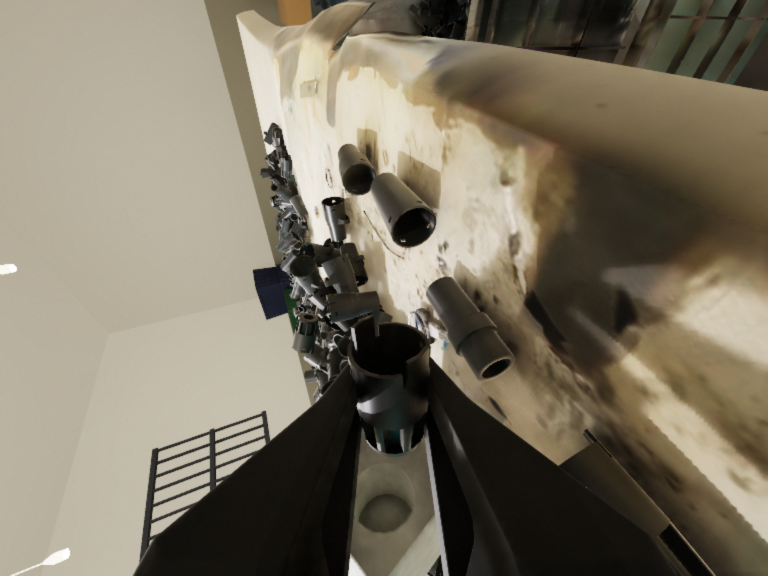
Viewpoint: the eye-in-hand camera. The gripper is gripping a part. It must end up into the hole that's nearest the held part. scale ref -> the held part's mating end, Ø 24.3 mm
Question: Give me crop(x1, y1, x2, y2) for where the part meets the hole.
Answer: crop(240, 246, 570, 576)
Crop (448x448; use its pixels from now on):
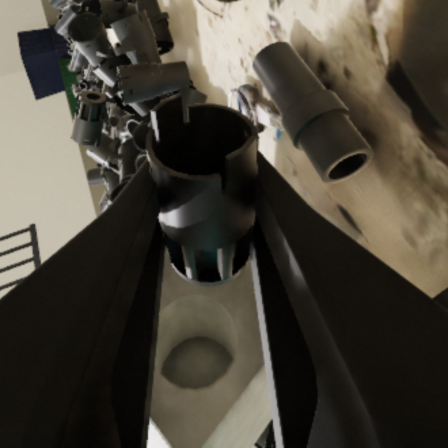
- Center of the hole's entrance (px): [193, 337]
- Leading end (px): [209, 248]
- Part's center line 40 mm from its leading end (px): [201, 131]
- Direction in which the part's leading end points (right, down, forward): [0.06, 0.86, 0.51]
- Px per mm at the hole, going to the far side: 3.7
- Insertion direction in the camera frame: [0.06, 0.86, 0.51]
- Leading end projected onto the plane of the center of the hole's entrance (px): [214, 316]
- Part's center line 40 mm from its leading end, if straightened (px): [200, 131]

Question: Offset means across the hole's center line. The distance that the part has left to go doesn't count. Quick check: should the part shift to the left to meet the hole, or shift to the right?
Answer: It should shift to the left.

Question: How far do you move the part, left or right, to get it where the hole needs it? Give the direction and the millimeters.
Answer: 6.6 mm left

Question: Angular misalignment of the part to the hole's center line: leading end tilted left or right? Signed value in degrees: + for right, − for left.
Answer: 0

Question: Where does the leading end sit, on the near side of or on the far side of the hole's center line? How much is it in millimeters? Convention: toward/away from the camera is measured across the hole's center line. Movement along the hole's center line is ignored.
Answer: Far side, 5.3 mm
